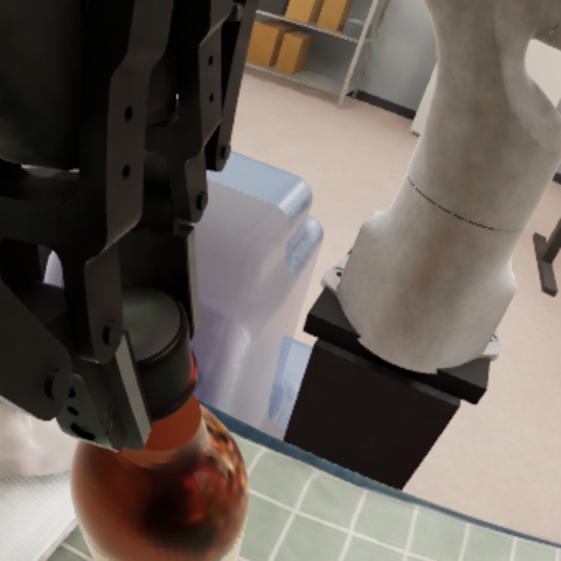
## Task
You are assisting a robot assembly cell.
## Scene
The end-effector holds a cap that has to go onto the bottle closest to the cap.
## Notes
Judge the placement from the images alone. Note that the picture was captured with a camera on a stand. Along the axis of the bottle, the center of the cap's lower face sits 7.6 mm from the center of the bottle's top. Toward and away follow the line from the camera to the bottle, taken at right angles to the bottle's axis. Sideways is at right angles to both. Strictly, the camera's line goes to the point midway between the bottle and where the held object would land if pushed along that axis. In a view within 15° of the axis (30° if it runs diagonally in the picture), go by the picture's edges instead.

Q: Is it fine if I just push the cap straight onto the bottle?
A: No. Tilt the cap's back end 7 degrees right, pivoting on its lower end. Move the cap 4 mm right and 7 mm to the near side. Then guide it straight on.
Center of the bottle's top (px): x=156, y=411
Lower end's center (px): x=140, y=374
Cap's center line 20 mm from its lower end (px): x=129, y=323
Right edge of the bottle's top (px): x=201, y=411
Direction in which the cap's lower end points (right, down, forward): [-0.23, 0.76, 0.60]
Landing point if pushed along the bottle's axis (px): x=140, y=391
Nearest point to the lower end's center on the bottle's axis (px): x=156, y=394
